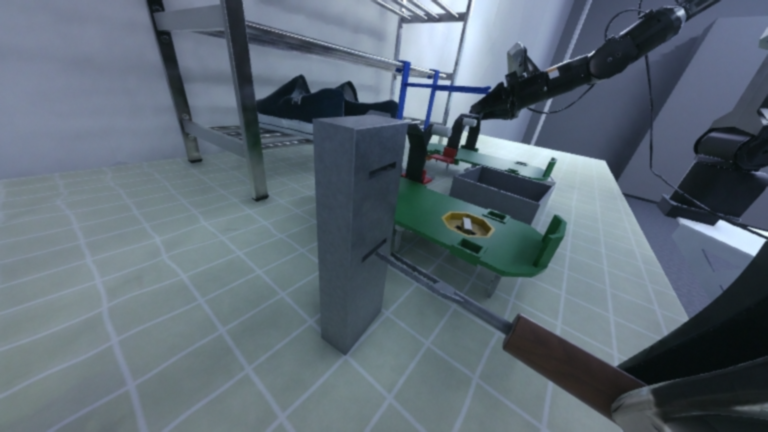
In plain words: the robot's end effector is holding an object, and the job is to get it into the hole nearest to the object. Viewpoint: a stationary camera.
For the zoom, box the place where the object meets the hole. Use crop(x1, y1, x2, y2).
crop(310, 110, 560, 360)
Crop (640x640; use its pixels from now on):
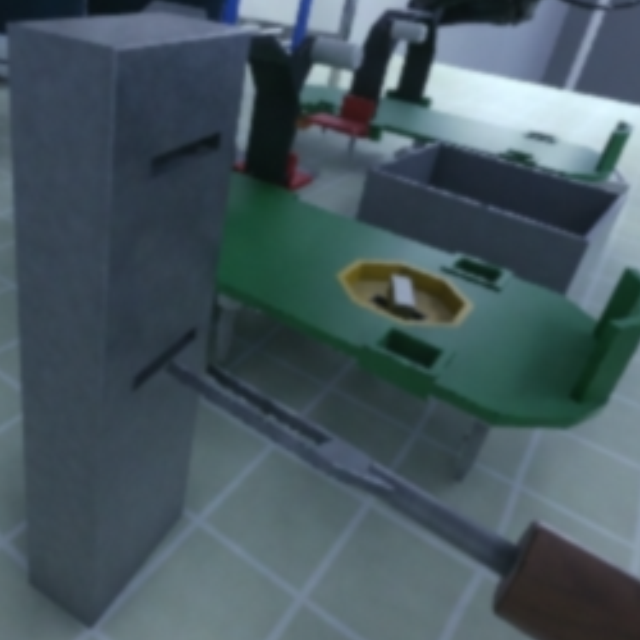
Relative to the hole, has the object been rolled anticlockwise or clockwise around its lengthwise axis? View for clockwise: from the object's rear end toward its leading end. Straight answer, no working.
clockwise
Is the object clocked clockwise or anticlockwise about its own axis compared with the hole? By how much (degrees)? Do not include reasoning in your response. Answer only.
clockwise, 31°
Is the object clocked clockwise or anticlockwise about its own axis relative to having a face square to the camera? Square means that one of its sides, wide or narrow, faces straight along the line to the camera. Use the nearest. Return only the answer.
anticlockwise
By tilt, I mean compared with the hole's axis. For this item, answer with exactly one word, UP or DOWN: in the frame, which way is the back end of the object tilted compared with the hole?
DOWN
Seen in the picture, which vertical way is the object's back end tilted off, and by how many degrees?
Down, 5°
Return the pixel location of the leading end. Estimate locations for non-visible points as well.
(189, 366)
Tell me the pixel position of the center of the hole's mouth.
(166, 356)
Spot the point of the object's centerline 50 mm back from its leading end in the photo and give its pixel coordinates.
(390, 488)
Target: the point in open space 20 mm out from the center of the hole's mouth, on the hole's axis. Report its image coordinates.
(240, 391)
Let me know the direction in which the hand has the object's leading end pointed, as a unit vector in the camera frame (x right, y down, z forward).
[-0.78, -0.40, 0.48]
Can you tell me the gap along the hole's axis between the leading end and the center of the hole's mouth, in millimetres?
6.1 mm
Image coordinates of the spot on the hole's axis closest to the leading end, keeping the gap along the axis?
(188, 367)
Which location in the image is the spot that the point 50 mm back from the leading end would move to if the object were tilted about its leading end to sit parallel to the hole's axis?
(400, 467)
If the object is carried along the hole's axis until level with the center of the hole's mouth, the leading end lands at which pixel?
(167, 356)
